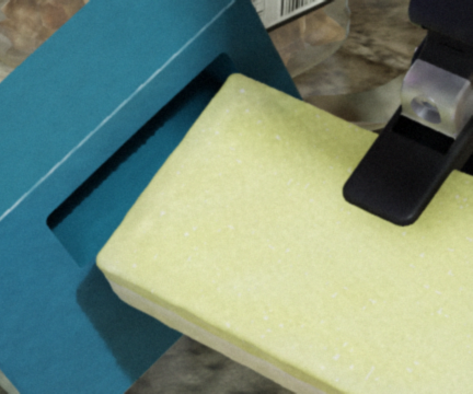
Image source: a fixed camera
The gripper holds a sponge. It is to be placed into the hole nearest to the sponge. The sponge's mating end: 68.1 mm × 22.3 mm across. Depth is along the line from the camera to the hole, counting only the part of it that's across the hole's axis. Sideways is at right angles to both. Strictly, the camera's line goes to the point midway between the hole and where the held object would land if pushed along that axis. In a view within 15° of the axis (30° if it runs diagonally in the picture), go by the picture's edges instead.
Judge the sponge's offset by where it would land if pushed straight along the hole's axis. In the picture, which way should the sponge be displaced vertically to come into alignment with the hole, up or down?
Up
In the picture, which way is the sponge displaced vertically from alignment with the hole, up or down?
Down
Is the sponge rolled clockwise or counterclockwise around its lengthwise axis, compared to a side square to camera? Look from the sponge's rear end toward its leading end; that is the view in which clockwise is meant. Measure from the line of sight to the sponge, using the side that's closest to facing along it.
clockwise
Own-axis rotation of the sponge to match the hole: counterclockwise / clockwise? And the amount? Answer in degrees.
0°
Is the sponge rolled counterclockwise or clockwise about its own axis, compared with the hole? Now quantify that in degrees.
0°
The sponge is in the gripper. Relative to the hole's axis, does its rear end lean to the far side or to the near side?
far side
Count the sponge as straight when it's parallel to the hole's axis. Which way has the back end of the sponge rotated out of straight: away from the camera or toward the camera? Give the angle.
Away from the camera, 13°
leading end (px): (172, 181)
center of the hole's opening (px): (152, 159)
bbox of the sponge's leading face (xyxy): [89, 67, 249, 296]
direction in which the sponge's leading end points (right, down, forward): [-0.77, -0.37, 0.52]
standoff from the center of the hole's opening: 11 mm
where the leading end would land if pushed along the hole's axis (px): (148, 164)
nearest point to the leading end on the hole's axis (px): (176, 176)
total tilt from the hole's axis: 16°
